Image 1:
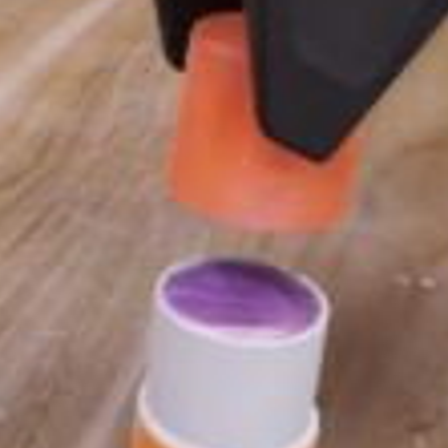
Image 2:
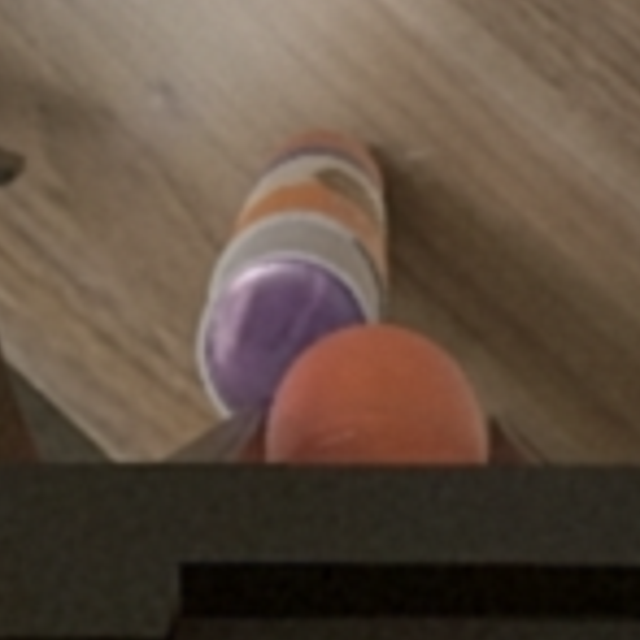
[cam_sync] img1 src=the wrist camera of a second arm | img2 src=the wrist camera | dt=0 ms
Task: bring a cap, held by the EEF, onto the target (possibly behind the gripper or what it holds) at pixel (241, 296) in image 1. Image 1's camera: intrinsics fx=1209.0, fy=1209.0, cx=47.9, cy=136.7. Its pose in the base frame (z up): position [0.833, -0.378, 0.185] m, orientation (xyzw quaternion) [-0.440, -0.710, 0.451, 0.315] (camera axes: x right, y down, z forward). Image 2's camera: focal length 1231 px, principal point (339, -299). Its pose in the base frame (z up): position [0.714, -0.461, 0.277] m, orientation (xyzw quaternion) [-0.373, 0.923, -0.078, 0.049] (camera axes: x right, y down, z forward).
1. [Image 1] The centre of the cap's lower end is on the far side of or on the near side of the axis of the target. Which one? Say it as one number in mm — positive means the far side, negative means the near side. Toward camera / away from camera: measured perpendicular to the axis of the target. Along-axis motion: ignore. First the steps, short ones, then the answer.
Image 1: leading end at (254, 193), target at (241, 296)
Image 2: leading end at (375, 435), target at (287, 347)
Let g be the gap along the axis, d the offset away from image 1's camera, and s the offset to the right in image 1
s ≈ -0.1 mm
In image 1 it looks 15.4 mm out along the axis: 0.87 g + 0.5 d = 15.4
In image 2 it looks 13.2 mm across the axis (right is positive): 0.95 d - 0.32 s = 13.2
Solving: g = 9.7 mm, d = 13.9 mm
Answer: 13.9
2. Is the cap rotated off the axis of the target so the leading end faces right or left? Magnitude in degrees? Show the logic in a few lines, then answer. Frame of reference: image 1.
Leading end at (254, 193)
10 mm back along its center line: (266, 131)
If it were straight, that would be at (262, 132)
The difference has a component of 4.0 px right
At about 6.92 px/mm, that's 4.0 / 6.92 = 0.6 mm
Its tail end leans asin(0.6 / 10) = 3° that way, so its leading end points left
Answer: Left, 3 deg
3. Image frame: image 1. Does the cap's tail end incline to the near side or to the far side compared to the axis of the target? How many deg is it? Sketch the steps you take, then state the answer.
If it were straight, the cap would be seen about 65° from end-on
It's seen about 68° from end-on
Its tail end leans 68 - 65 = 3° to the far side, so its leading end points to the near side
Answer: Far side, 3 deg
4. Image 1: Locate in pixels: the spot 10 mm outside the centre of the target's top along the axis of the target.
(249, 234)
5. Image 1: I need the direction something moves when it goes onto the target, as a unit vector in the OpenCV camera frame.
[-0.05, 0.92, 0.39]
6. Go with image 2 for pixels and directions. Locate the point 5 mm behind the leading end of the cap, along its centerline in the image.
(375, 455)
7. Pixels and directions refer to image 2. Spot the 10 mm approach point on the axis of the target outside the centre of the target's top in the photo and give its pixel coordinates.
(282, 373)
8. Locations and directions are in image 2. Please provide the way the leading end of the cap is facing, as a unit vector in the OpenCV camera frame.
[0.02, 0.10, 0.99]
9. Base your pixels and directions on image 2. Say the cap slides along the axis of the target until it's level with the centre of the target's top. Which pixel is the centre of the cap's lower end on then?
(375, 405)
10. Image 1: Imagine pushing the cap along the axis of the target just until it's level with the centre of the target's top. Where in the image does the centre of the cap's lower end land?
(246, 251)
